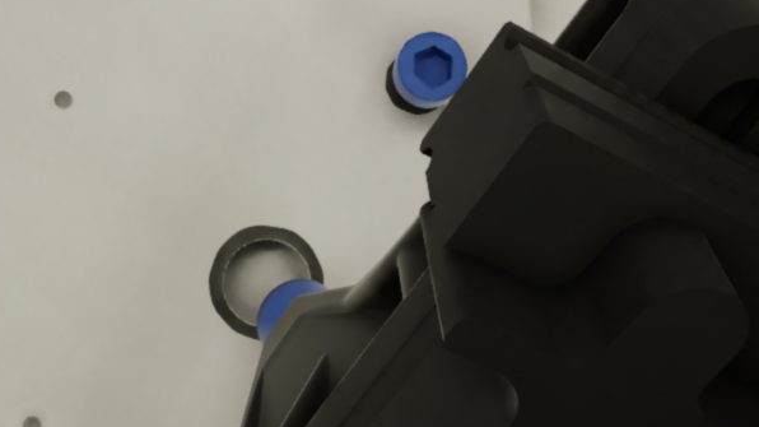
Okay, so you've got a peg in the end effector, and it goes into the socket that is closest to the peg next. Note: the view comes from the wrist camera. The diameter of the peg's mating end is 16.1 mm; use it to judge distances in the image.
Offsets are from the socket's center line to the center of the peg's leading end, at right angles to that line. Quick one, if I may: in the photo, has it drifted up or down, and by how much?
Down, 6.9 mm
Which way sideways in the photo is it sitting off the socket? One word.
right
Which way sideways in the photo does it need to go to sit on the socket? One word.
left
